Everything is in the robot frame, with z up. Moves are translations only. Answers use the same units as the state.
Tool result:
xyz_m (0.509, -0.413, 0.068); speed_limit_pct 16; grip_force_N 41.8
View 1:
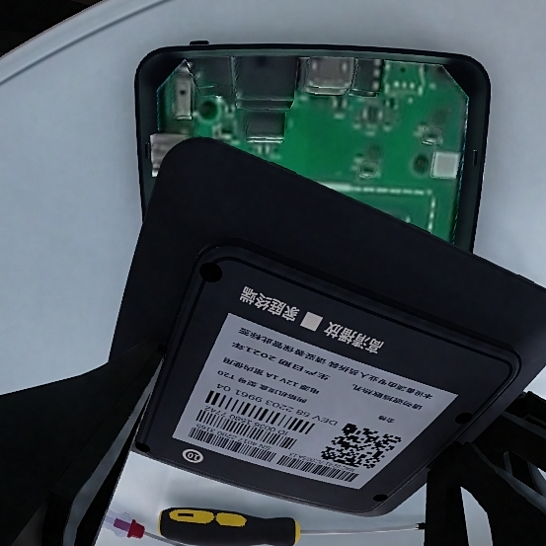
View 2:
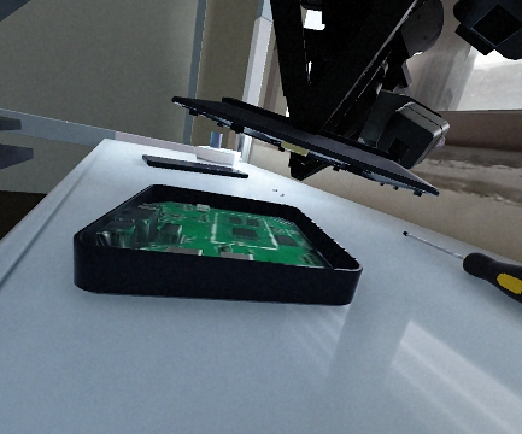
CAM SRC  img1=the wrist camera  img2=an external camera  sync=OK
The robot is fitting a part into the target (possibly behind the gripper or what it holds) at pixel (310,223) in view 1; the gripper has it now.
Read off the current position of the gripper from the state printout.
(0.509, -0.413, 0.068)
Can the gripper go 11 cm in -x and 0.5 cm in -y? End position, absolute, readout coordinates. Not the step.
(0.399, -0.418, 0.068)
